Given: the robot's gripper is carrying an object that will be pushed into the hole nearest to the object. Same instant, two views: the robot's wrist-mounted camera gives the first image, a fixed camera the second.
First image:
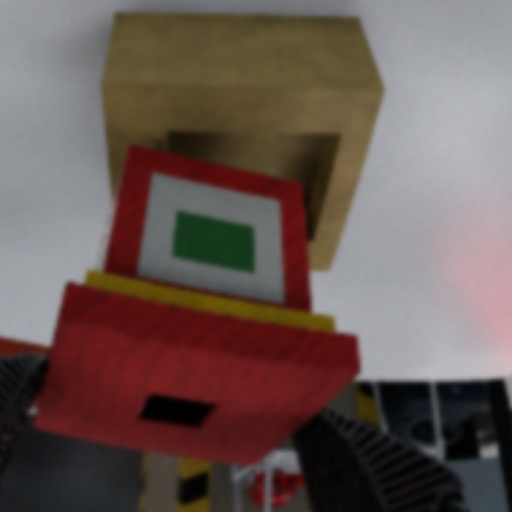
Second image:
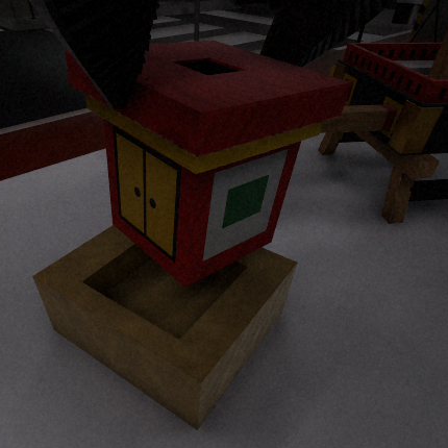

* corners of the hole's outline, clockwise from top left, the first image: (165, 130), (341, 133), (313, 241), (165, 239)
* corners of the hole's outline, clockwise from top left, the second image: (81, 281), (158, 226), (248, 266), (179, 339)

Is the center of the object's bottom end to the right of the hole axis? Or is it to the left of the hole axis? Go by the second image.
right

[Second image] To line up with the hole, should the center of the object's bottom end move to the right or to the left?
left

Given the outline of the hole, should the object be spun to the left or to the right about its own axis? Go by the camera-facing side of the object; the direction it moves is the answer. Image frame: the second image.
right
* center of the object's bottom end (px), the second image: (192, 233)
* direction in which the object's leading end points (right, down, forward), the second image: [-0.08, 0.70, 0.71]
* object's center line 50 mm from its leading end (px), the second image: (203, 122)
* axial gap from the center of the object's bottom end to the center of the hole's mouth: 13 mm
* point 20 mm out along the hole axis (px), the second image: (166, 239)

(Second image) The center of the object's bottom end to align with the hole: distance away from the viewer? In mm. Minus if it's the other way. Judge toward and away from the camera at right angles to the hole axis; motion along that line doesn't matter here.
-14

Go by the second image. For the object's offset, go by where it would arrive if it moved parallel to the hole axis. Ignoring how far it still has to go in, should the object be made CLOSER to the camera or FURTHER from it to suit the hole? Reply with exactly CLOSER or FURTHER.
CLOSER
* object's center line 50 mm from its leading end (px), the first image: (182, 354)
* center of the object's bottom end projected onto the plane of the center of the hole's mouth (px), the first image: (194, 189)

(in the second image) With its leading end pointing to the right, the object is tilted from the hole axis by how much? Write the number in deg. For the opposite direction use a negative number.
-3
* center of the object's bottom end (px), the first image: (193, 219)
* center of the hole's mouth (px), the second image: (167, 274)
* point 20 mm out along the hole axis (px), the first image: (249, 238)
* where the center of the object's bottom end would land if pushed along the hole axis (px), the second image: (191, 256)
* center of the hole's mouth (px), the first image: (247, 192)
